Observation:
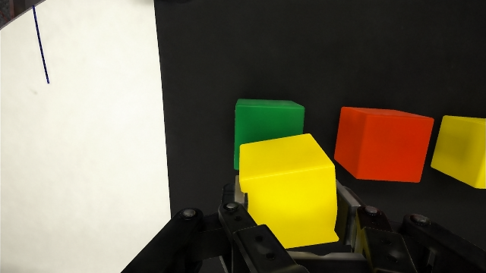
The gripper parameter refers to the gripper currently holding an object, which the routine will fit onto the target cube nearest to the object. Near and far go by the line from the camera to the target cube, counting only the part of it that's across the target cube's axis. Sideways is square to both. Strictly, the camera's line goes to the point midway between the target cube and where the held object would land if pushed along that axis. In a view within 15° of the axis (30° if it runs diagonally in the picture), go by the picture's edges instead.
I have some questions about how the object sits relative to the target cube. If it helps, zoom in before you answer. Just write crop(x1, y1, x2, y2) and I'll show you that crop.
crop(180, 40, 390, 250)
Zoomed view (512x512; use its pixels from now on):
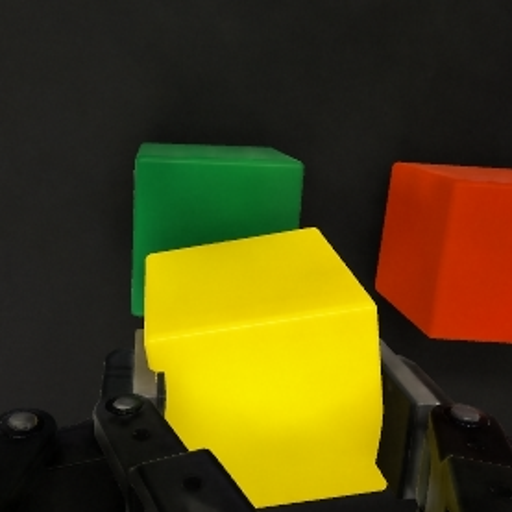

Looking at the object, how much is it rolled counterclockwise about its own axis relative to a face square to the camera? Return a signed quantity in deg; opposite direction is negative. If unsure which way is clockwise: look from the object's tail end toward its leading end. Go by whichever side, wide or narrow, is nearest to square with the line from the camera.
-8

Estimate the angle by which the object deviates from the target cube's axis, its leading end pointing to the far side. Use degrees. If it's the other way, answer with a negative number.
-6

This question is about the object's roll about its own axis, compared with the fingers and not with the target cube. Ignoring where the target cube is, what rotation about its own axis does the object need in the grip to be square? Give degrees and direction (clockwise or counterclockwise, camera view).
12° clockwise

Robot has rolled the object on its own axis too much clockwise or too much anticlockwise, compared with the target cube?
anticlockwise

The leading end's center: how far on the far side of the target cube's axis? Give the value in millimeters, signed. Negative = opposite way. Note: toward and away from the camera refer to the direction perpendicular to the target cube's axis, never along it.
22.4

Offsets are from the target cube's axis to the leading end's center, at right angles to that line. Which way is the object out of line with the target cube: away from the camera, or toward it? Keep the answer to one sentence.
It is out of line away from the camera.
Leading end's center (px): [241, 316]
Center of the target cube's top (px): [215, 242]
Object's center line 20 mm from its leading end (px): [252, 350]
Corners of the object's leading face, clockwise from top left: [144, 253], [317, 224], [331, 374], [173, 398]
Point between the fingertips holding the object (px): [252, 362]
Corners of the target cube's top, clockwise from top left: [135, 156], [306, 162], [291, 323], [130, 317]
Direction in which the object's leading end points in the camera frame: [-0.01, -0.34, 0.94]
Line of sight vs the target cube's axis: 15°
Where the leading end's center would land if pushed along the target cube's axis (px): [238, 309]
